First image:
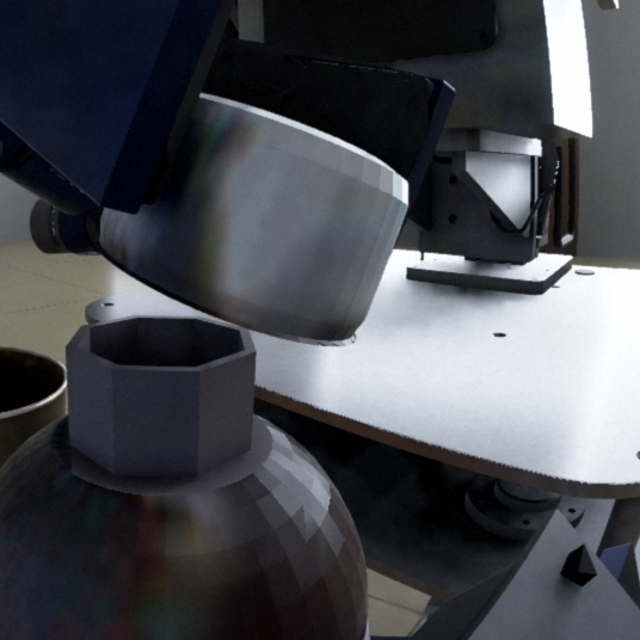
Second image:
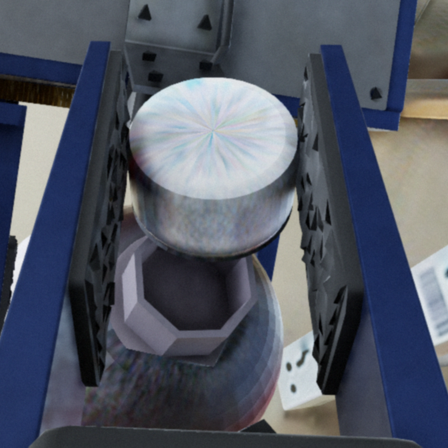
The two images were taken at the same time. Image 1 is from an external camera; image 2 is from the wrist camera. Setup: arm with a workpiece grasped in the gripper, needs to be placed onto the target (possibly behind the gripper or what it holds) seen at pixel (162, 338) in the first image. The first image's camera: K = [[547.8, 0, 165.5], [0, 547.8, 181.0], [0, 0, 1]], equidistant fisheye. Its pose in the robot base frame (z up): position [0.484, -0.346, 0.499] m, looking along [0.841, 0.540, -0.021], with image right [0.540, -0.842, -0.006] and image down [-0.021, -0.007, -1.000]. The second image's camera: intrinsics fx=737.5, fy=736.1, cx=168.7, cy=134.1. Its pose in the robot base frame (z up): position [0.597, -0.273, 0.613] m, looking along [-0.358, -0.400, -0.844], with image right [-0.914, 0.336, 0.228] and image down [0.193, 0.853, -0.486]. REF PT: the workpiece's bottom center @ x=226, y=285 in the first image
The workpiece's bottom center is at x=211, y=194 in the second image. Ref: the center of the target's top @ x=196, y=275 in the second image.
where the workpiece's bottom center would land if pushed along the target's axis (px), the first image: x=225, y=365
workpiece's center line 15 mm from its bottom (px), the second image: x=211, y=143
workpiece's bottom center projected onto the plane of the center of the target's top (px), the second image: x=198, y=213
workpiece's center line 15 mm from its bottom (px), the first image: x=273, y=161
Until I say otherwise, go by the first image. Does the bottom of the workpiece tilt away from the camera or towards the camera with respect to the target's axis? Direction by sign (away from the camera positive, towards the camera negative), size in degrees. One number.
+1
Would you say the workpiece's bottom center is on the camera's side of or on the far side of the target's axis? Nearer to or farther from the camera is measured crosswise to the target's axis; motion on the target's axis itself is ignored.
camera's side
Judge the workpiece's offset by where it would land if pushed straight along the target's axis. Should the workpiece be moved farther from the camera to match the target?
Yes
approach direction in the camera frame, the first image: [0.01, 1.00, 0.02]
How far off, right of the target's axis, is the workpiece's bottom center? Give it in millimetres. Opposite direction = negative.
+8
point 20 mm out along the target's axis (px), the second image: x=225, y=238
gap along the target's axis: 10 mm
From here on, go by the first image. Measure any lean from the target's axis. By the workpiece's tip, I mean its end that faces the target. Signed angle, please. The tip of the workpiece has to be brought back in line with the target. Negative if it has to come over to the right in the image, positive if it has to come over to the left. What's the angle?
-20°
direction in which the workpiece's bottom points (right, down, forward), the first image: [-0.34, 0.94, 0.05]
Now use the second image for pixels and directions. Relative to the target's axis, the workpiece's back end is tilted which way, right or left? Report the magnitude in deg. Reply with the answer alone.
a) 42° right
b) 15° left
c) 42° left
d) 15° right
b
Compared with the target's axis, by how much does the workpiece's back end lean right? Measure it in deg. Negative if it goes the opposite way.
-15
